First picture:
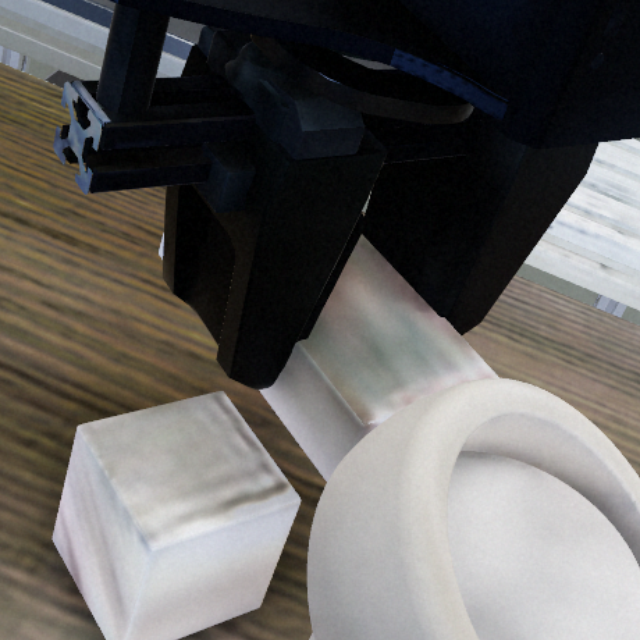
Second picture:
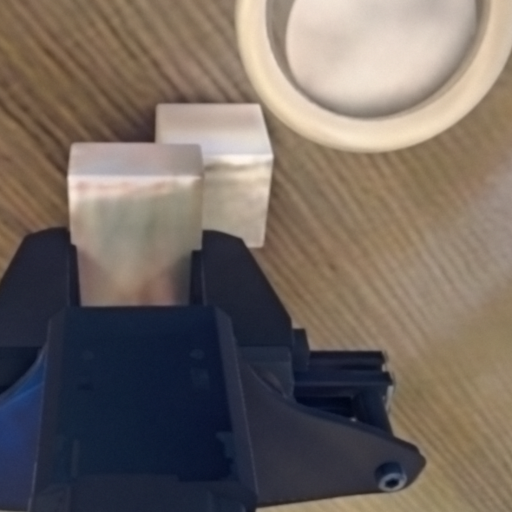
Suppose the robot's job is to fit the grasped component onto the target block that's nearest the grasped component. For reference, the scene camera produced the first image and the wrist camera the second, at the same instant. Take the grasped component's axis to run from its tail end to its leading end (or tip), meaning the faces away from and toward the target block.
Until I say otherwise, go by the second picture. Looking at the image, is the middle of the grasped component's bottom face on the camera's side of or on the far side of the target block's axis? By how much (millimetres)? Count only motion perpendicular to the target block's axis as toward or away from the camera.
0.5 mm to the far side
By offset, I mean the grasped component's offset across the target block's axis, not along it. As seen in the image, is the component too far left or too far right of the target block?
Too far left
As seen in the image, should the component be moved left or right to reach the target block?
Right
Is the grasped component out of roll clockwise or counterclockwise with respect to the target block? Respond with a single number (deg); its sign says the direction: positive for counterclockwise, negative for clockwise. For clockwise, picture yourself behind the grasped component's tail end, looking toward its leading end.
0
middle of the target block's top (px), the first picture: [191, 461]
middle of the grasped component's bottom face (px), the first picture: [310, 349]
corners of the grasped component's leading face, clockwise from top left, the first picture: [156, 254], [291, 235], [476, 452], [335, 497]
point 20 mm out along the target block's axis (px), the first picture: [217, 372]
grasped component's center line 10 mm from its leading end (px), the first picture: [326, 304]
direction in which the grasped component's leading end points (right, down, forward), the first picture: [-0.32, 0.78, 0.53]
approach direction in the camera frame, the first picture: [-0.31, 0.79, 0.53]
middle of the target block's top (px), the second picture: [213, 204]
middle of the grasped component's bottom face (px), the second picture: [136, 252]
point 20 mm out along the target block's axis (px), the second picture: [219, 248]
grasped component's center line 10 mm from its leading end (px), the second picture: [136, 276]
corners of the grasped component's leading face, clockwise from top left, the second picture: [71, 141], [201, 142], [190, 344], [80, 344]
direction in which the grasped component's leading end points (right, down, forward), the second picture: [-0.03, -0.63, 0.78]
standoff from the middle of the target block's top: 17.9 mm
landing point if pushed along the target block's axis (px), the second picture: [135, 211]
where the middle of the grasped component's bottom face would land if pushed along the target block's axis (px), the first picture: [284, 424]
